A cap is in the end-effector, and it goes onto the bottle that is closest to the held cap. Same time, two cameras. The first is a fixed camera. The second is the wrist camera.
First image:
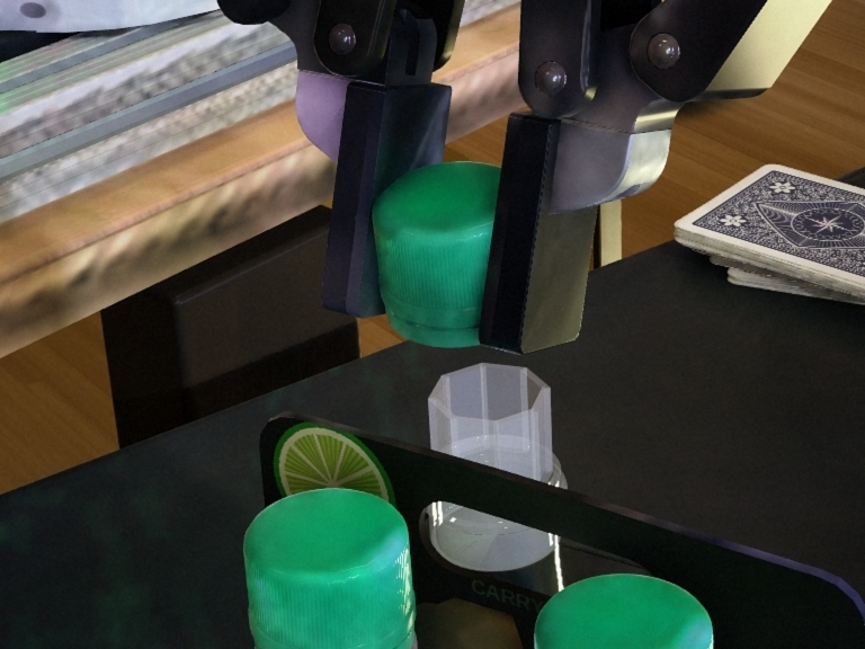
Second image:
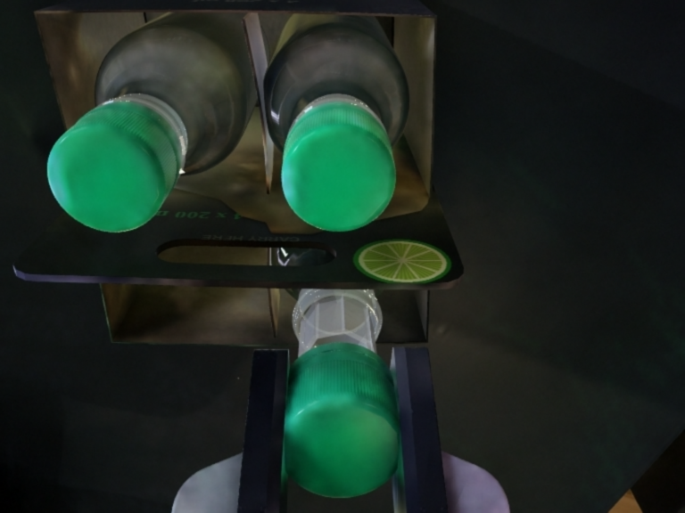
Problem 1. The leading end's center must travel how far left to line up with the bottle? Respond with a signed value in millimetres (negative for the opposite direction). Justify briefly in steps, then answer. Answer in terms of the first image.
Leading end at [462, 306], bottle at [489, 393]
Gap along the axis ≈ 20.9 mm
Pushed straight on, it lands at [468, 414]
Its miss has a component of 22.4 px left
Scale that way ≈ 5.87 px/mm
Offset = 22.4 / 5.87 = 3.8 mm
Answer: -3.8

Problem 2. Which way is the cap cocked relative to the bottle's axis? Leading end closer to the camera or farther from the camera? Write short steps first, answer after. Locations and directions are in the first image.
If it were straight, the cap would be seen about 61° from end-on
It's seen about 58° from end-on
Its tail end leans 61 - 58 = 3° closer to the camera, so its leading end points farther from the camera
Answer: farther

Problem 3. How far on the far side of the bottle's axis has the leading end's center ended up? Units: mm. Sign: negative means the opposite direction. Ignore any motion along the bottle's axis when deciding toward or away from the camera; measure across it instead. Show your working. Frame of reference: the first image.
The first image: leading end at [462, 306], bottle at [489, 393]
The second image: leading end at [338, 390], bottle at [338, 361]
Let g be the gap along the axis, d the offset away from the first image's camera, and s the offset to the right in the first image
s ≈ -3.8 mm
In the first image it looks 14.5 mm out along the axis: 0.86 g + 0.51 d = 14.5
In the second image it looks 0.0 mm across the axis (right is positive): 0.5 d - 0.87 s = 0.0
Solving: g = 20.8 mm, d = -6.6 mm
Answer: -6.6
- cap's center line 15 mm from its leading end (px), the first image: [453, 227]
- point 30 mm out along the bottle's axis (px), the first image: [482, 237]
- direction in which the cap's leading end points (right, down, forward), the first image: [0.10, 0.84, 0.53]
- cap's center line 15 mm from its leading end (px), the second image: [341, 432]
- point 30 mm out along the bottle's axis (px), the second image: [340, 444]
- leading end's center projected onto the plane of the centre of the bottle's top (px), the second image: [337, 337]

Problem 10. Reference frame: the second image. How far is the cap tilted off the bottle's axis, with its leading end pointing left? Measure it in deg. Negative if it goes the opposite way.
1
